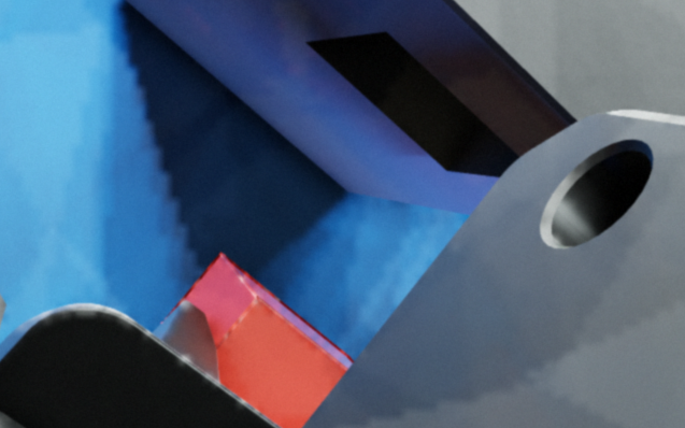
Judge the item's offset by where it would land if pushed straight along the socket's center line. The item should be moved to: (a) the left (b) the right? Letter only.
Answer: a
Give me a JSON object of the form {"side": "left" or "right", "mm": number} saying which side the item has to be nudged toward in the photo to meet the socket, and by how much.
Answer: {"side": "left", "mm": 6.4}
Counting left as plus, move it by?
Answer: 6.4 mm
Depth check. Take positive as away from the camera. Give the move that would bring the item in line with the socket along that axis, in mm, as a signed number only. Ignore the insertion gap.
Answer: -21.1
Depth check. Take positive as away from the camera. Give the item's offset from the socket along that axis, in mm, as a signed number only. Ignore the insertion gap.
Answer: +21.1
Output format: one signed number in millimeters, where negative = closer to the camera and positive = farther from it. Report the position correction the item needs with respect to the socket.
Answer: -21.1
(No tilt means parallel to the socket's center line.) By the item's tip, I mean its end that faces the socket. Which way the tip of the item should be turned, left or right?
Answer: It should be turned to the left.
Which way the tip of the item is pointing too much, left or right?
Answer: It points too much to the right.
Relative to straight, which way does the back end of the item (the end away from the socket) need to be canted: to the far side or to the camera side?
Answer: Camera side
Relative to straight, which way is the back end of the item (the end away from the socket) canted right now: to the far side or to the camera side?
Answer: Far side
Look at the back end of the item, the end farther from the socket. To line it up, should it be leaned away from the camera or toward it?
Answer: Toward it
